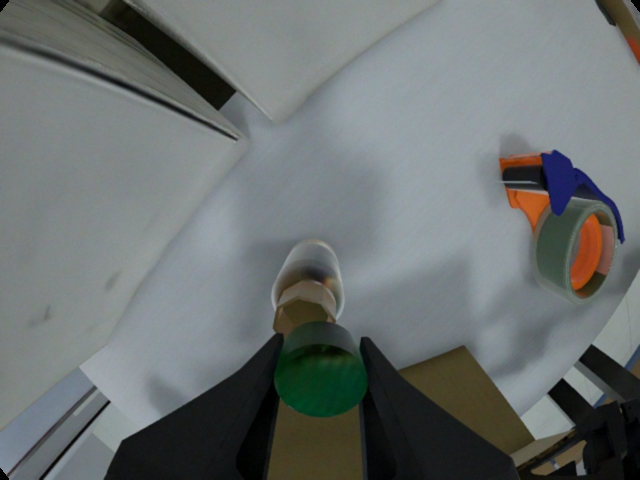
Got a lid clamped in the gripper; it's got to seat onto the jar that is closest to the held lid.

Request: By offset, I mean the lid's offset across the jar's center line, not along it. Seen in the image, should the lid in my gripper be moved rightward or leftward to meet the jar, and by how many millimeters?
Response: Leftward, 8.3 mm
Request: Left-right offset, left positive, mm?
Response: -8.3 mm
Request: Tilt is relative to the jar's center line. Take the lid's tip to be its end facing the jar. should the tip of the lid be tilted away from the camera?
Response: no
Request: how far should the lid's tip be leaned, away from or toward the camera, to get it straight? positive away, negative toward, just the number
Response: -7°
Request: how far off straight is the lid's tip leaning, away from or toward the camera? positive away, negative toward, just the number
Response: +7°
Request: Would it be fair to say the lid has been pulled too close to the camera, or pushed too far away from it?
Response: pushed
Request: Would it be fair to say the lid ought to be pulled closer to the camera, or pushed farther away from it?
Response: pulled
